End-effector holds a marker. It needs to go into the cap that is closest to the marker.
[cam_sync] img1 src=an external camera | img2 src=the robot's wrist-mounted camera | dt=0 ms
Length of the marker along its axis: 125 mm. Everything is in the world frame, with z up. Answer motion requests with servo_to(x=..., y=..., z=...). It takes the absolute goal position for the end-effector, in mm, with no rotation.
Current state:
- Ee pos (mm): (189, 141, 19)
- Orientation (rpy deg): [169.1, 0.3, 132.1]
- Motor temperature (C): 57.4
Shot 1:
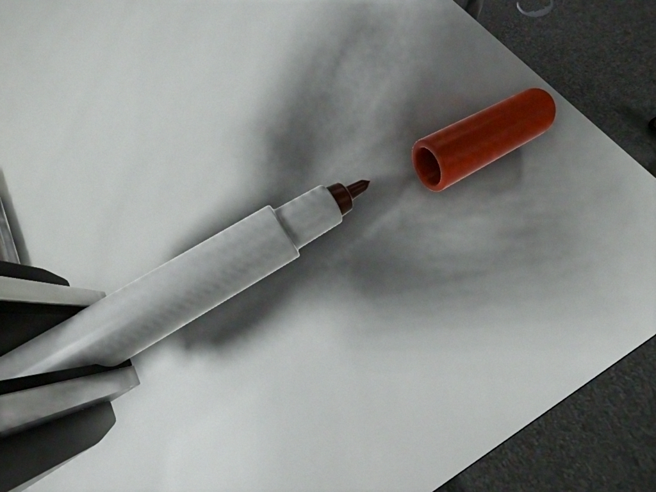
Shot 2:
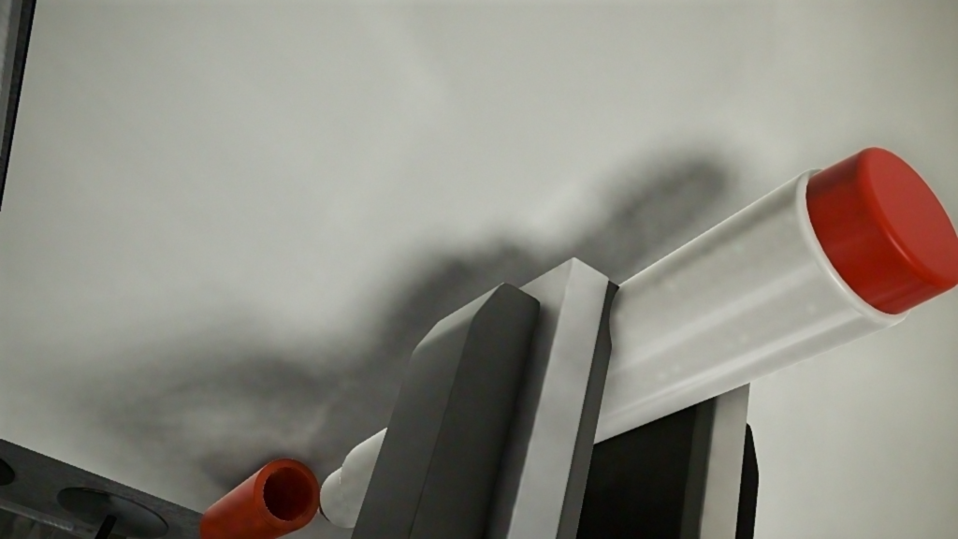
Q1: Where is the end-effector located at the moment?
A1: (189, 141, 19)
